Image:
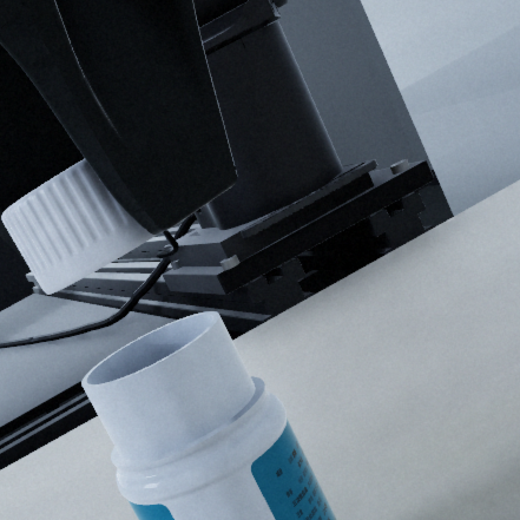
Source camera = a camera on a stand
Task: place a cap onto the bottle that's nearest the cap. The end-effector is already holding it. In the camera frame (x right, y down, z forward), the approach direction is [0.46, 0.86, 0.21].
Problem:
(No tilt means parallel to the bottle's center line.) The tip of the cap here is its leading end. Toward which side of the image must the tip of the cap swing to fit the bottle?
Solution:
Left
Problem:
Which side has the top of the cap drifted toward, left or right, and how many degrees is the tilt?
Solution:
Left, 3°
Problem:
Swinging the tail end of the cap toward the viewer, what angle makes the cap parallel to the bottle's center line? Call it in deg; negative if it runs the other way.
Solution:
2
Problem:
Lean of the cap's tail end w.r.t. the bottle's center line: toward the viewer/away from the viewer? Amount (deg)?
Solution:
2° away
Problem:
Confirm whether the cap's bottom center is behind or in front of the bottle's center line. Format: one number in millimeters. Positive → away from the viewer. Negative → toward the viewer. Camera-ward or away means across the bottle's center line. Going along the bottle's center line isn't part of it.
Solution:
2.6
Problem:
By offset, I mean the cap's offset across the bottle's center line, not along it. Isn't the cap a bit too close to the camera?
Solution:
No
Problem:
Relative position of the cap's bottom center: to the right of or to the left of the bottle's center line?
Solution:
Right
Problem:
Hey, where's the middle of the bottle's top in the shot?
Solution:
(149, 348)
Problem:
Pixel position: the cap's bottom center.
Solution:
(123, 249)
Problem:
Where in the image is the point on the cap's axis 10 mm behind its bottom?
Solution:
(98, 204)
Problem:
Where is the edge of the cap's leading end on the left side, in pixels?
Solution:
(46, 295)
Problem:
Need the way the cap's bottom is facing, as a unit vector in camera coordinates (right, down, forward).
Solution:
[0.50, 0.85, 0.17]
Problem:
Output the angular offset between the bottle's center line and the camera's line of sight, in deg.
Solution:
78
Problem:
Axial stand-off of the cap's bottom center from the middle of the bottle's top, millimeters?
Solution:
19.6 mm
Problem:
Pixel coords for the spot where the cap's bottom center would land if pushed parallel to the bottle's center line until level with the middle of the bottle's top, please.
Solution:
(168, 335)
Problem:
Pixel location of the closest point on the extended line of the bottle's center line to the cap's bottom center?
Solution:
(104, 260)
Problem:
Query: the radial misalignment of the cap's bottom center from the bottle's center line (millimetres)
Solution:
5.2
